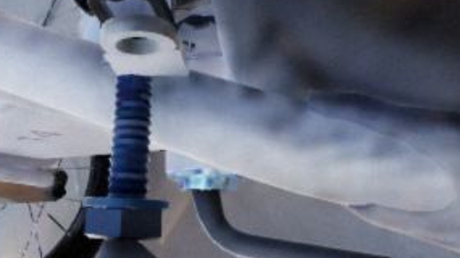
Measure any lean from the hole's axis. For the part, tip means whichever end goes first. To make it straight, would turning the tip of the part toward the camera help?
No

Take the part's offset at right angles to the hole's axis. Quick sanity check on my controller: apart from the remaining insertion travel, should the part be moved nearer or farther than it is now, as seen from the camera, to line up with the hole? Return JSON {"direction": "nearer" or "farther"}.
{"direction": "farther"}

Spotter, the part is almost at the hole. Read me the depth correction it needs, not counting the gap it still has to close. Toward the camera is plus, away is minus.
-2.3 mm
